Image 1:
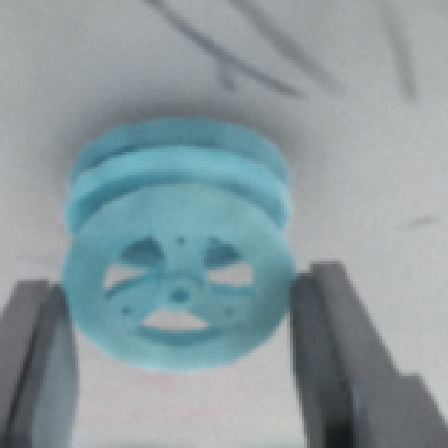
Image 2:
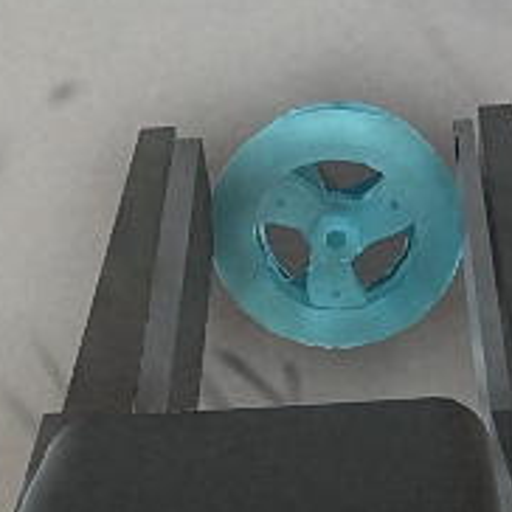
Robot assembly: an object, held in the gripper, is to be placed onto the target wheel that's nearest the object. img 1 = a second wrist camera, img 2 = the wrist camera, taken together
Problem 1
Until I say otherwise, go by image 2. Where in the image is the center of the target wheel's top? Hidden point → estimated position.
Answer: (337, 224)
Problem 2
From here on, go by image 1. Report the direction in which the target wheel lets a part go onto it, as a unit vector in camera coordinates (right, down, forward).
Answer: [-0.02, -0.89, 0.46]
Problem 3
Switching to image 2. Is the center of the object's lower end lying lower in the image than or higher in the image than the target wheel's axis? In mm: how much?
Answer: Higher, 0.5 mm
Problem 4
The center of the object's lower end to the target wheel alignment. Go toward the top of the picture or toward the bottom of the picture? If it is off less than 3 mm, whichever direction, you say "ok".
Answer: ok
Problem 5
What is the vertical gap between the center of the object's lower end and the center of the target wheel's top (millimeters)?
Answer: 5.7 mm
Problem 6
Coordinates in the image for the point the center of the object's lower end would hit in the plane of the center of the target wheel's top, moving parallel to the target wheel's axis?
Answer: (337, 220)
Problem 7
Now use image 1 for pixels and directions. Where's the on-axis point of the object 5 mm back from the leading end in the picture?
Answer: (179, 296)
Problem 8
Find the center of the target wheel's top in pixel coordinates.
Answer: (177, 231)
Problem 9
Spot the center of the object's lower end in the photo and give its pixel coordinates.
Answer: (178, 271)
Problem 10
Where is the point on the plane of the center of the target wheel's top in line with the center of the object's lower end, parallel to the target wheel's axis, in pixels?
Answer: (178, 232)
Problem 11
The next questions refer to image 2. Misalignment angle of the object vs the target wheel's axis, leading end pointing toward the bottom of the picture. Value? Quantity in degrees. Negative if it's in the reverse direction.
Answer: -25
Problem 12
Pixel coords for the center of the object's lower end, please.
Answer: (336, 221)
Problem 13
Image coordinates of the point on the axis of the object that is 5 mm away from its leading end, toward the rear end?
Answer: (335, 239)
